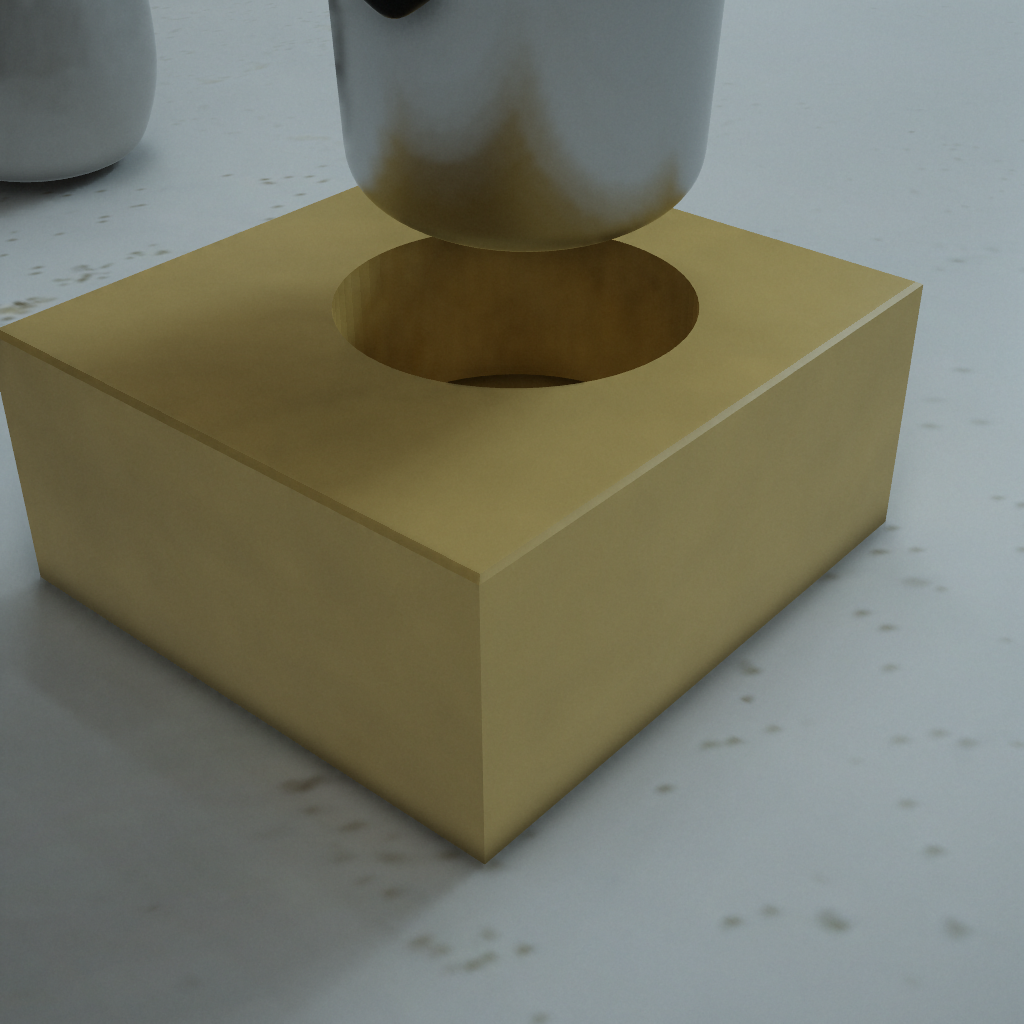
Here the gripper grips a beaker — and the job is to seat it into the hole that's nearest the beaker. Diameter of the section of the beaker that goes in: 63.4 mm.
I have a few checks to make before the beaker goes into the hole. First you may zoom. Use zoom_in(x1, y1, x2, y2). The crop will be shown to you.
zoom_in(300, 0, 890, 590)
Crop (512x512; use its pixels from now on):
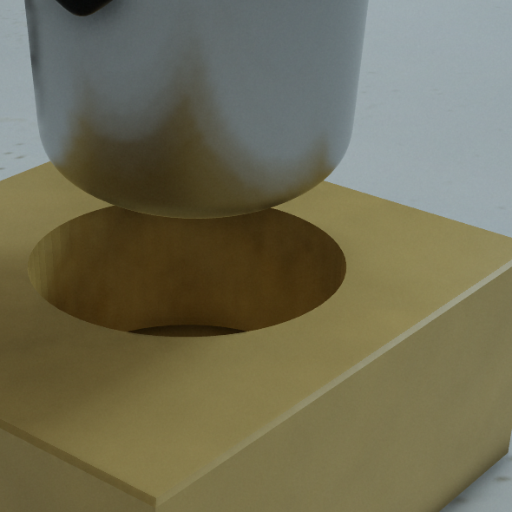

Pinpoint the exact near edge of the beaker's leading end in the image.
(195, 224)

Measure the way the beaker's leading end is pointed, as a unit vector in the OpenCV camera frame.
[0.00, 0.71, 0.70]

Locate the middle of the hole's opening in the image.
(186, 260)

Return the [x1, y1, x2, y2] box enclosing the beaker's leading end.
[45, 62, 346, 224]

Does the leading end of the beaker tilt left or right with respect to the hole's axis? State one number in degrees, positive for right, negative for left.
0

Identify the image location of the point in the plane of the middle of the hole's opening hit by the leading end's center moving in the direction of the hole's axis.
(195, 233)

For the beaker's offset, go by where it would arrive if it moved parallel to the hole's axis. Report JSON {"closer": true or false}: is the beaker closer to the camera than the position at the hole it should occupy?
{"closer": false}

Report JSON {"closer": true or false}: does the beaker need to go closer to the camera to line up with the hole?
{"closer": true}

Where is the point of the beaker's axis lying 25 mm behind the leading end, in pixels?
(196, 20)

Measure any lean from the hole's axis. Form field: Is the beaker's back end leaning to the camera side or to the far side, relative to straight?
The back end leans 11° to the camera side.

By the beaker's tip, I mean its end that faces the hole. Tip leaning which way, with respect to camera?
Away from the camera.

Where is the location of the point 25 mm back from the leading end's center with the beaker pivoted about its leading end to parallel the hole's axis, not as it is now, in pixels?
(195, 10)

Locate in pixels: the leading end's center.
(195, 137)

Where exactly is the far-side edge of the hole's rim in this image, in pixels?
(187, 197)

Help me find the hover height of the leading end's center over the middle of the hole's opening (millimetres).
21.1 mm

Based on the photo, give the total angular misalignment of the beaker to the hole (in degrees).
11 degrees
